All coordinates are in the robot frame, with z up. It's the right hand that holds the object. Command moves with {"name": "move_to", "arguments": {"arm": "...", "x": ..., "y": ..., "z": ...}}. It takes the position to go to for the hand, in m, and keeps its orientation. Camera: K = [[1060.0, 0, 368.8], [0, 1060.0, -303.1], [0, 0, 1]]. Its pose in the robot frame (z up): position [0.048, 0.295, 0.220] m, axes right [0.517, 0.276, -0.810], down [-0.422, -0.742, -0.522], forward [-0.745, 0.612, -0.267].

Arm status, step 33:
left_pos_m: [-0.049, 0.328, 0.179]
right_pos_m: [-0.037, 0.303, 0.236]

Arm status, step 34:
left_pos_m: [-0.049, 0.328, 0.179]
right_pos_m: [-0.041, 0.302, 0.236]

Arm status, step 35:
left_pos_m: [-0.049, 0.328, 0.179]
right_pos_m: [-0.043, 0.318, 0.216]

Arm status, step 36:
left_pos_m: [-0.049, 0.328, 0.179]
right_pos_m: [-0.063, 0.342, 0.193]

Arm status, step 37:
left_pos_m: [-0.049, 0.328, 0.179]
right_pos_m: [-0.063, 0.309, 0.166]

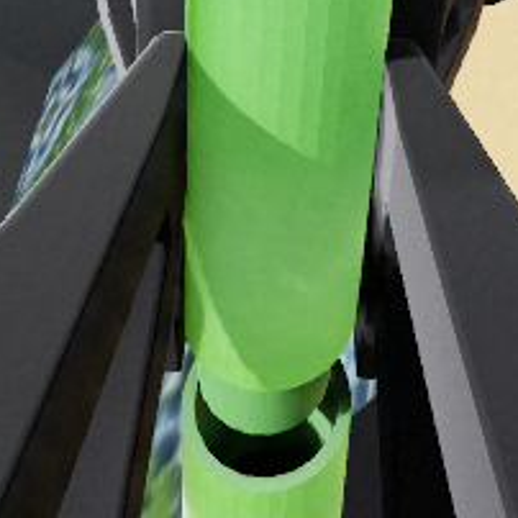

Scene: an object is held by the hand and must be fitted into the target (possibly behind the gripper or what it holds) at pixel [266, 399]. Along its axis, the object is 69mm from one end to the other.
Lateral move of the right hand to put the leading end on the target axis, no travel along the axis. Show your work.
Now at [-0.063, 0.309, 0.166]
Move by [0.001, -0.001, 0.000]
x: -0.063 + 0.001 = -0.062
y: 0.309 - 0.001 = 0.308
z: 0.166 + 0.000 = 0.166
Answer: {"name": "move_to", "arguments": {"arm": "right", "x": -0.062, "y": 0.308, "z": 0.166}}
